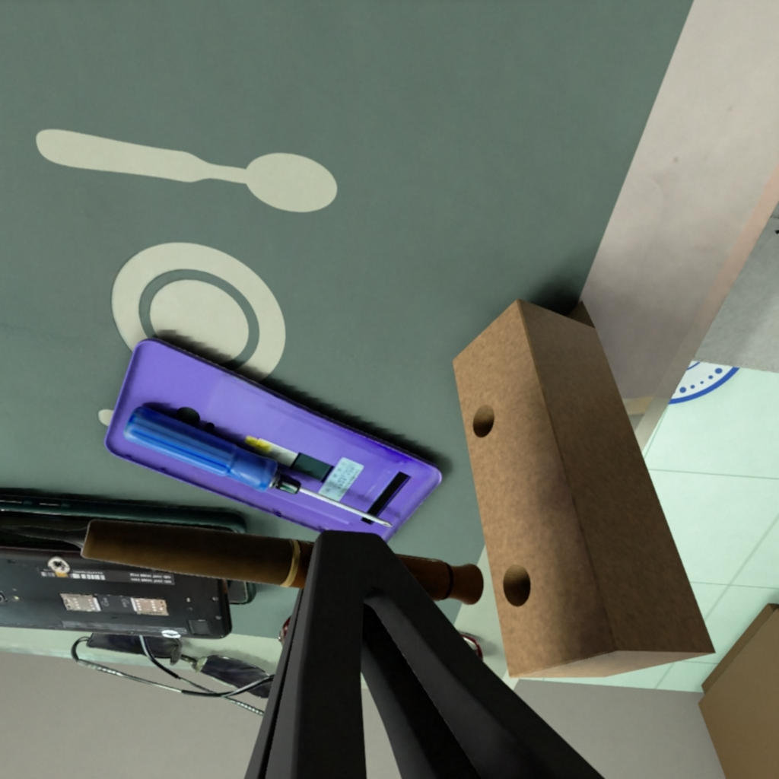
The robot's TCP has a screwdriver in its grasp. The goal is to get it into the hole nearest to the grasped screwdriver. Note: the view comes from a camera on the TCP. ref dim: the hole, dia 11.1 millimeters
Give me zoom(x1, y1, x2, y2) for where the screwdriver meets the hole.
zoom(360, 470, 610, 720)
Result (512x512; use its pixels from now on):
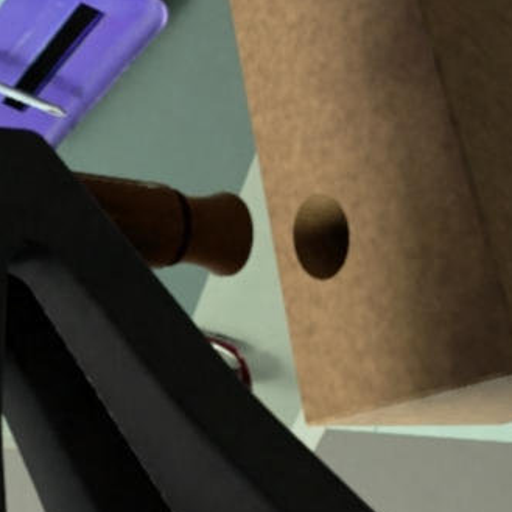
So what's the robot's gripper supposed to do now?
Shift the screwdriver 0.8 mm toward the top of the picture and 9.4 mm away from the viewer. Then slide it straight in.
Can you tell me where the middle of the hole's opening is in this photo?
(320, 236)
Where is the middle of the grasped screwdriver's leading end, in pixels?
(230, 234)
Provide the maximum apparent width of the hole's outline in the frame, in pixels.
88 px
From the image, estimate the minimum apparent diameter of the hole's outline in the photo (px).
57 px
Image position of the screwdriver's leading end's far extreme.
(206, 232)
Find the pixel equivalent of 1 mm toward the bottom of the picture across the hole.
7.9
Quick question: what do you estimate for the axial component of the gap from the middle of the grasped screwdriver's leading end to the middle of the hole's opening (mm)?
22.5 mm
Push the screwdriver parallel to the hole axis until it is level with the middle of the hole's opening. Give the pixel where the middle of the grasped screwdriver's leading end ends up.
(371, 246)
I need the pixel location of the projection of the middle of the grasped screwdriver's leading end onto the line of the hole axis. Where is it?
(184, 223)
